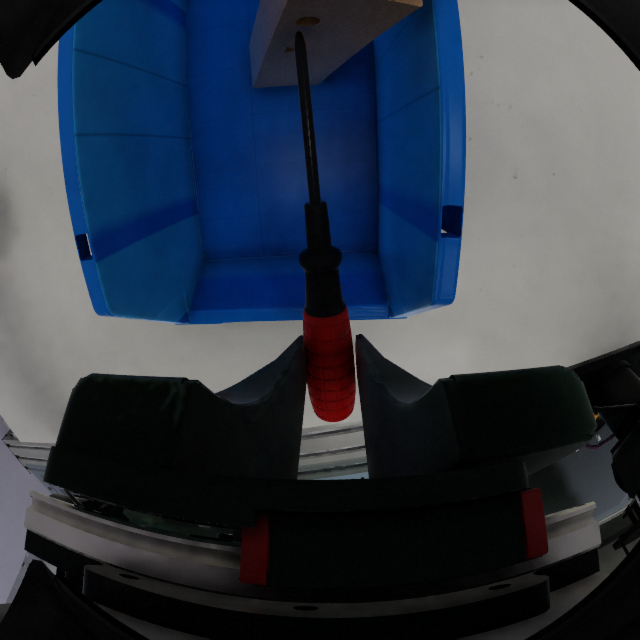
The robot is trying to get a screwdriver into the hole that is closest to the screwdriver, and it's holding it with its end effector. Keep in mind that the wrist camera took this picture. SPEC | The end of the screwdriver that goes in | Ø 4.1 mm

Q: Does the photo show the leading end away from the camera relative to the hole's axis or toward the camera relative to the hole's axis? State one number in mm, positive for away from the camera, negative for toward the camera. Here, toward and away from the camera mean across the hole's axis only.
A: 4

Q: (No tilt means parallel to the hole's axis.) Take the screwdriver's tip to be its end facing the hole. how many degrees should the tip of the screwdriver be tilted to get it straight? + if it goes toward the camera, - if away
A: -1.6°

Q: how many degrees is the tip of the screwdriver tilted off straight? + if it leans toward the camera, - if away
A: +1.6°
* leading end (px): x=298, y=31
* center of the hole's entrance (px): x=308, y=21
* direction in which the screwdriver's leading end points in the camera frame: [-0.09, -0.87, -0.48]
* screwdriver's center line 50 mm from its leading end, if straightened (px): x=310, y=163
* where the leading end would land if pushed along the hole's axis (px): x=298, y=26
